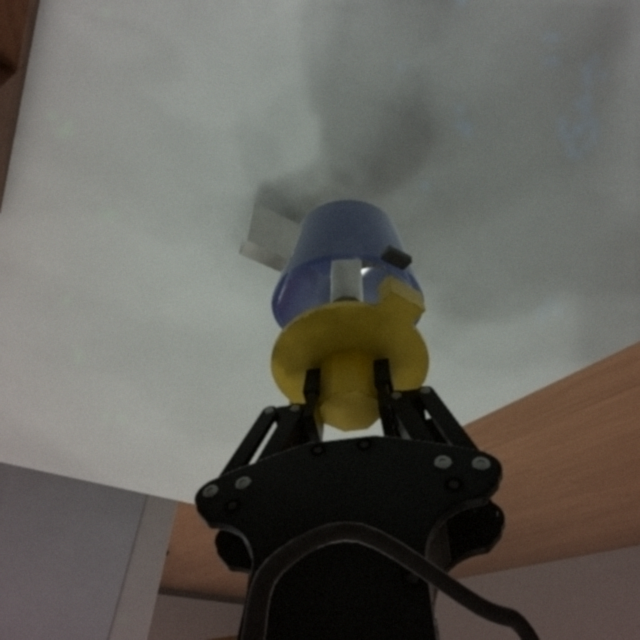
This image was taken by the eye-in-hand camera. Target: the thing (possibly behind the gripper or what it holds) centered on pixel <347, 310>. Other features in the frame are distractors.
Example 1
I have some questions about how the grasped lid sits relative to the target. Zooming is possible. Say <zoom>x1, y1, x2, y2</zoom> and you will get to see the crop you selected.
<zoom>220, 180, 520, 480</zoom>
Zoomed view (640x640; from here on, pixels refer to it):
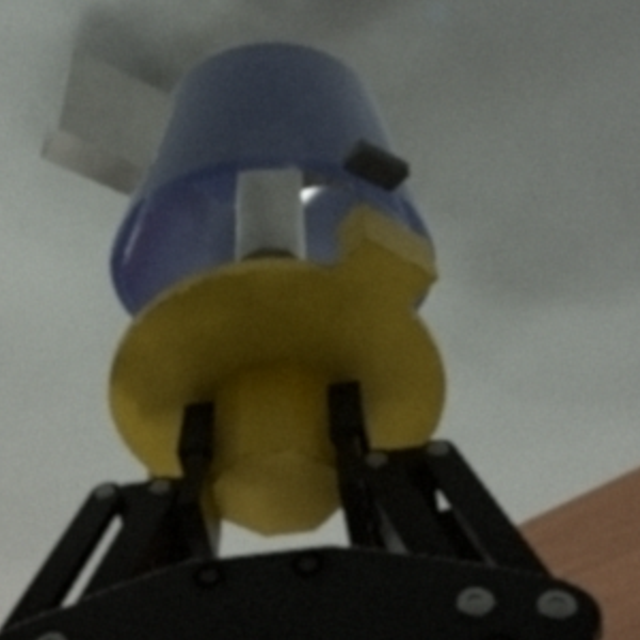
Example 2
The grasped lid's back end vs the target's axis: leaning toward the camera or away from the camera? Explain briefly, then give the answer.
Leading end at [274, 363]
30 mm back along its center line: [278, 470]
If it were straight, that would be at [275, 489]
The difference has a component of 15.8 px toward the camera
At about 2.55 px/mm, that's 15.8 / 2.55 = 6.2 mm
Its back end leans asin(6.2 / 30) = 12° that way, so its leading end points away from the camera
Final answer: toward
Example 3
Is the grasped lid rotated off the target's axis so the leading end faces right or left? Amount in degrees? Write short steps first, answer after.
Leading end at [274, 363]
30 mm back along its center line: [278, 470]
If it were straight, that would be at [275, 489]
The difference has a component of 2.5 px right
At about 5.2 px/mm, that's 2.5 / 5.2 = 0.5 mm
Its back end leans asin(0.5 / 30) = 1° that way, so its leading end points left
Final answer: left, 1°
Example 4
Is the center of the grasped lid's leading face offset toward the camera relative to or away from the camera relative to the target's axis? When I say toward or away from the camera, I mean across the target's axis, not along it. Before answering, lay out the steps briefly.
Leading end at [274, 363], target at [271, 278]
Gap along the axis ≈ 10.6 mm
Pushed straight on, it lands at [274, 324]
Its miss has a component of 45.8 px away from the camera
Scale that way ≈ 2.94 px/mm
Offset = 45.8 / 2.94 = 15.6 mm
Final answer: away
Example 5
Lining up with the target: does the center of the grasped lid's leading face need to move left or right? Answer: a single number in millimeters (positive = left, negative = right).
0.5
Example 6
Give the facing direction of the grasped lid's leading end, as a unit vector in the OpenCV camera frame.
[0.03, -0.62, 0.78]
